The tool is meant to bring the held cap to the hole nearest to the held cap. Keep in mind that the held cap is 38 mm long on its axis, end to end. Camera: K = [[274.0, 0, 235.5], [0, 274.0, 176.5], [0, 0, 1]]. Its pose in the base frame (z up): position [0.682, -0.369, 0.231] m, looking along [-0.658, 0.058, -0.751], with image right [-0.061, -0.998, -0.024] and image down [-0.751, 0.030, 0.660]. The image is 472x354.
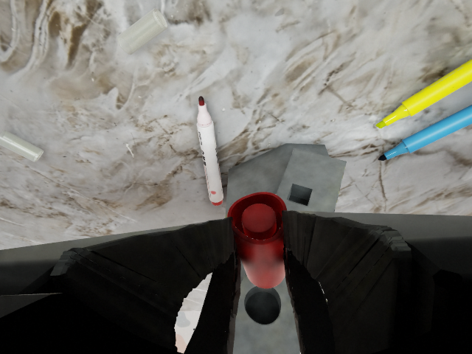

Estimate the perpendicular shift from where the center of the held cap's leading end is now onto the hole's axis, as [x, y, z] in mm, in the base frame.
[0.1, 0.1, -0.4]

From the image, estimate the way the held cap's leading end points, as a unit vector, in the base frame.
[-0.99, -0.08, -0.15]

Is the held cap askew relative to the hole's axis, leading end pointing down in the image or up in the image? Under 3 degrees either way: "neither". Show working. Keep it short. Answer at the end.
Leading end at [265, 267]
30 mm back along its center line: [260, 228]
If it were straight, that would be at [268, 234]
The difference has a component of 6.6 px up in the image
At about 3.12 px/mm, that's 6.6 / 3.12 = 2.1 mm
Its back end leans asin(2.1 / 30) = 4° that way, so its leading end points down in the image
Answer: Down

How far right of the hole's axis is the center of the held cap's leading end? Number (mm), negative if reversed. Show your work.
Leading end at [265, 267], hole at [262, 303]
Gap along the axis ≈ 64.3 mm
Pushed straight in, it lands at [263, 304]
Its miss has a component of 0.2 px right
Scale that way ≈ 1.76 px/mm
Offset = 0.2 / 1.76 = 0.1 mm
Answer: 0.1

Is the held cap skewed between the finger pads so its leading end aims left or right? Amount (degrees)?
0 degrees
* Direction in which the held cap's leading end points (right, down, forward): [0.14, 0.64, 0.75]
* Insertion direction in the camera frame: [0.06, 0.59, 0.80]
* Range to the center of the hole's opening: 17.3 cm
